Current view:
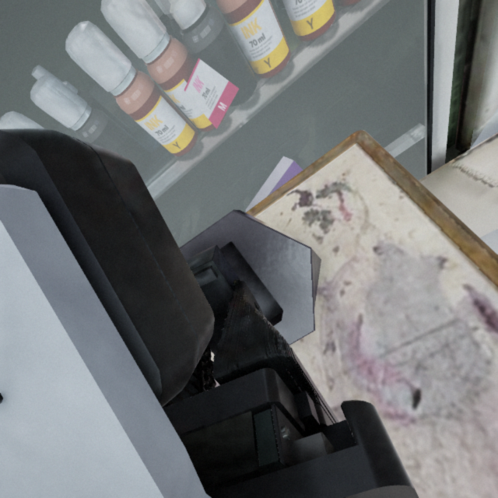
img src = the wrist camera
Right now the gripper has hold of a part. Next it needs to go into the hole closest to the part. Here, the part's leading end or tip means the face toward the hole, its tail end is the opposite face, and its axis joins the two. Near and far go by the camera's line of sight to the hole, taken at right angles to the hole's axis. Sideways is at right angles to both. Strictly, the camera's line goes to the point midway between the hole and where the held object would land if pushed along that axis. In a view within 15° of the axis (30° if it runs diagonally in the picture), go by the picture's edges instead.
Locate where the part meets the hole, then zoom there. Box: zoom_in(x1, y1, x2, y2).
zoom_in(140, 210, 330, 400)
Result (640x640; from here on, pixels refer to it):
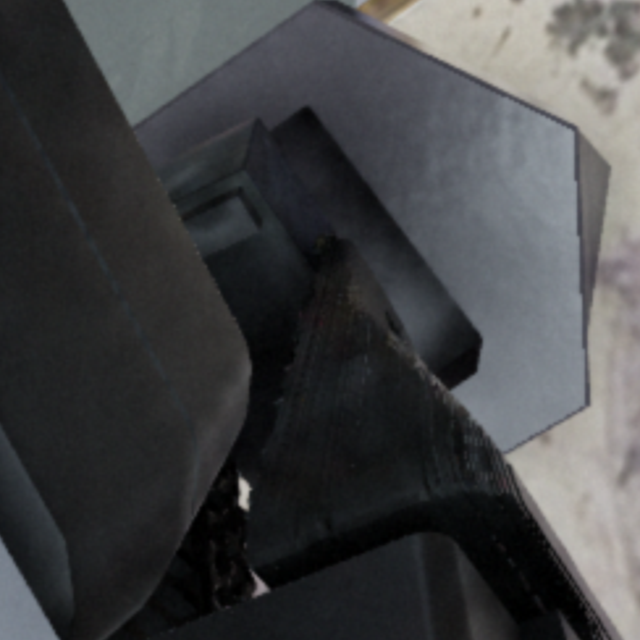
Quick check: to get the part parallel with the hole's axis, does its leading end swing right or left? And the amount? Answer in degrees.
13 deg right
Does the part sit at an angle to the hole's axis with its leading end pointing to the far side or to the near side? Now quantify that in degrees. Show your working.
Leading end at (274, 283)
20 mm back along its center line: (263, 354)
If it were straight, that would be at (247, 323)
The difference has a component of 21.2 px to the far side
At about 6.25 px/mm, that's 21.2 / 6.25 = 3.4 mm
Its tail end leans asin(3.4 / 20) = 10° that way, so its leading end points to the near side
So: 10 deg to the near side
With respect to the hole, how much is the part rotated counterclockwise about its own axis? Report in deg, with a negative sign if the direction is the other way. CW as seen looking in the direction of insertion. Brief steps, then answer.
Across its leading end, its midline runs from (198, 317) to (352, 247)
Matched to the hole, that would run from (205, 326) to (346, 238)
So it's rolled about 8° clockwise
So: -8
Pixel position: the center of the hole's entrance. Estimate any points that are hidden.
(337, 280)
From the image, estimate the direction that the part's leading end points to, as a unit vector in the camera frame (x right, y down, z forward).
[-0.01, -0.39, 0.92]
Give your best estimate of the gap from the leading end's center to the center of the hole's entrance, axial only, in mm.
8.4
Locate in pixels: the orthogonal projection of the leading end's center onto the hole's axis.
(331, 295)
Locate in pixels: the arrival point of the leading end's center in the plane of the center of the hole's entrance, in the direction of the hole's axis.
(284, 269)
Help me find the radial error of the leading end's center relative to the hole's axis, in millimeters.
10.0
